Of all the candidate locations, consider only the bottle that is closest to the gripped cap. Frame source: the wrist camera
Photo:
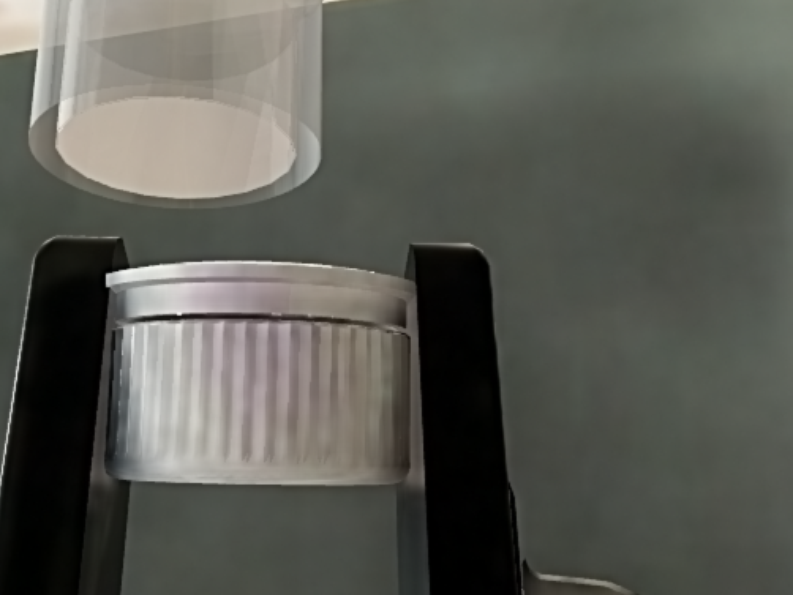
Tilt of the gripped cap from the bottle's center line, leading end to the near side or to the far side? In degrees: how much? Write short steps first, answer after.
If it were straight, the gripped cap would be seen about 71° from end-on
It's seen about 82° from end-on
Its back end leans 82 - 71 = 11° to the far side, so its leading end points to the near side
Final answer: near side, 11°

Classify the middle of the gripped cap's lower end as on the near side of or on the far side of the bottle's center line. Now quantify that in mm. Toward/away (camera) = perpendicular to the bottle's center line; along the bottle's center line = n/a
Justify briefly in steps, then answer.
Leading end at [261, 281], bottle at [176, 152]
Gap along the axis ≈ 14.3 mm
Pushed straight on, it lands at [265, 130]
Its miss has a component of 26.3 px to the near side
Scale that way ≈ 4.75 px/mm
Offset = 26.3 / 4.75 = 5.5 mm
Final answer: near side, 5.5 mm

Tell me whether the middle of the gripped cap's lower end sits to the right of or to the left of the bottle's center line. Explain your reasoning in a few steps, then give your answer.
Leading end at [261, 281], bottle at [176, 152]
Gap along the axis ≈ 14.3 mm
Pushed straight on, it lands at [265, 130]
Its miss has a component of 87.7 px right
Scale that way ≈ 11.04 px/mm
Offset = 87.7 / 11.04 = 7.9 mm
Final answer: right
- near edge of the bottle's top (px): [174, 96]
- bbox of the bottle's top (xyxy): [55, 97, 295, 199]
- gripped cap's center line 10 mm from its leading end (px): [258, 400]
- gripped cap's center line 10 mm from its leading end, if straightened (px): [259, 397]
